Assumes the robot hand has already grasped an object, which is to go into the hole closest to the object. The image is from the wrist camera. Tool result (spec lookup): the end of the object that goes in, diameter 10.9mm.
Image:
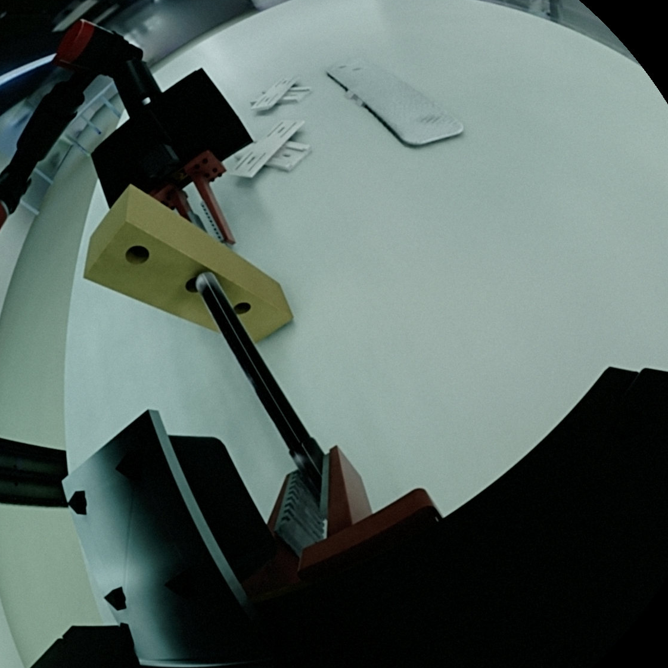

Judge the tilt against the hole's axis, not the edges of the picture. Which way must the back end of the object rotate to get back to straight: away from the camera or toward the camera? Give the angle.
Toward the camera, 4°
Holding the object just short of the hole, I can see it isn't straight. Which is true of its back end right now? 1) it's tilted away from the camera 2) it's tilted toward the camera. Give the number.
1
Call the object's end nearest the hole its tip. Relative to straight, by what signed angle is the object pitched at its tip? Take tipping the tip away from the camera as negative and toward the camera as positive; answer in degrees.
+4°
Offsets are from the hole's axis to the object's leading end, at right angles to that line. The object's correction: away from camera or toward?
Away from the camera.
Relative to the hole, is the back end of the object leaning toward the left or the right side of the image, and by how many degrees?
Toward the right side, 13 degrees
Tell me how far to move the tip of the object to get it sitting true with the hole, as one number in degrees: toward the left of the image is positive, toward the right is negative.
-13°
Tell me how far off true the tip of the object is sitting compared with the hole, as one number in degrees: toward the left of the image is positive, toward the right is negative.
13°
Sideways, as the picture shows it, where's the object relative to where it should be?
Too far right
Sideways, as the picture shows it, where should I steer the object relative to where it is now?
Further left
